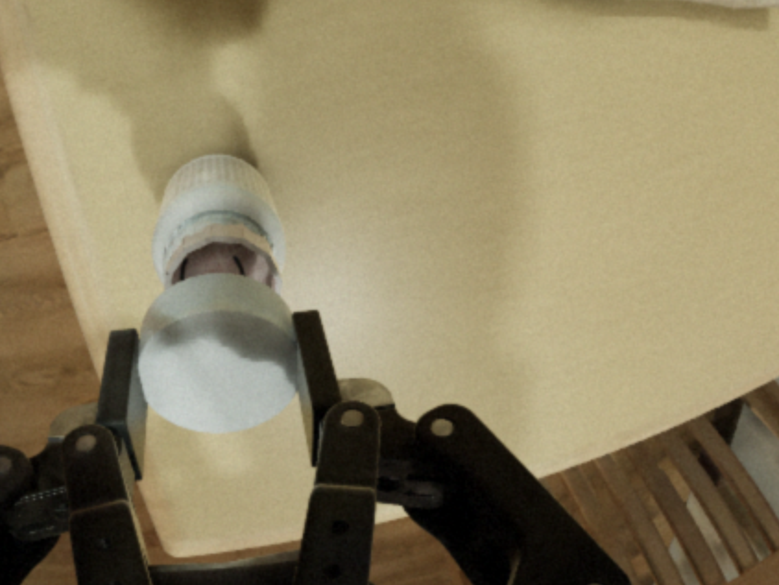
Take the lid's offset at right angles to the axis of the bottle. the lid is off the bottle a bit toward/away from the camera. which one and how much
away, 3.1 mm

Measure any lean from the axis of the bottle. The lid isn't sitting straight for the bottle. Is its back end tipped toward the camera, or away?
Away

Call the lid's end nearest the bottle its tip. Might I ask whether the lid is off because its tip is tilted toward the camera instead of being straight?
Yes

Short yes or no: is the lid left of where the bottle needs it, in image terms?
Yes

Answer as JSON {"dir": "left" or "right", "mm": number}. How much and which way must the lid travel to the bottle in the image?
{"dir": "right", "mm": 2.0}

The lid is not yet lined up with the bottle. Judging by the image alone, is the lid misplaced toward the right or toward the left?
Toward the left
